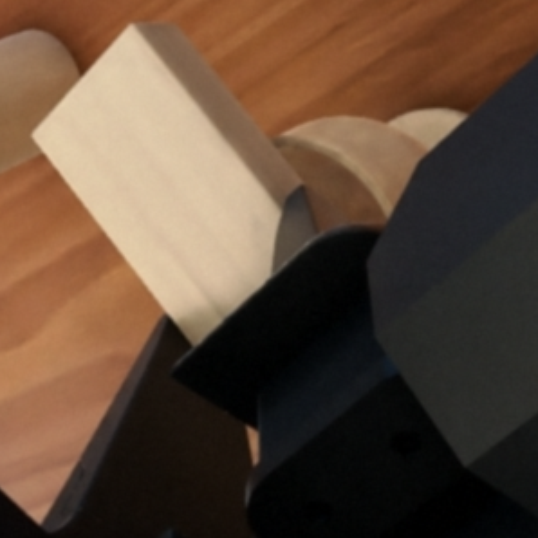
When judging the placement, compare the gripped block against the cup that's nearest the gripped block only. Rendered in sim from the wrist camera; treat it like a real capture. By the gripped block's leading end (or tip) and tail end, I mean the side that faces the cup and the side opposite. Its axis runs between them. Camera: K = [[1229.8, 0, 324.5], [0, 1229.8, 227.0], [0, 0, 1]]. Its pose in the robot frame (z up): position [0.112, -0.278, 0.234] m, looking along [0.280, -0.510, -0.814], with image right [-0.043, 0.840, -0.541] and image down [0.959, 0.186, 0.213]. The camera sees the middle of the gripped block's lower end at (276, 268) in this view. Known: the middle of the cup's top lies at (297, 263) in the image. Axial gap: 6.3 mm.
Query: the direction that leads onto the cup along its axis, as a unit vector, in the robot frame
[0.00, 0.00, -1.00]

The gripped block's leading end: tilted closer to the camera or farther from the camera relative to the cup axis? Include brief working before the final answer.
Leading end at (276, 268)
10 mm back along its center line: (250, 279)
If it were straight, that would be at (243, 282)
The difference has a component of 8.1 px closer to the camera
At about 4.57 px/mm, that's 8.1 / 4.57 = 1.8 mm
Its tail end leans asin(1.8 / 10) = 10° that way, so its leading end points farther from the camera
Final answer: Farther
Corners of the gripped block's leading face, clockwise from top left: (175, 20), (501, 425), (379, 517), (77, 128)
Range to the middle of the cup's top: 22.1 cm
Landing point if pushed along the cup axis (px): (297, 259)
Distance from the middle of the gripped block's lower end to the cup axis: 0.7 mm
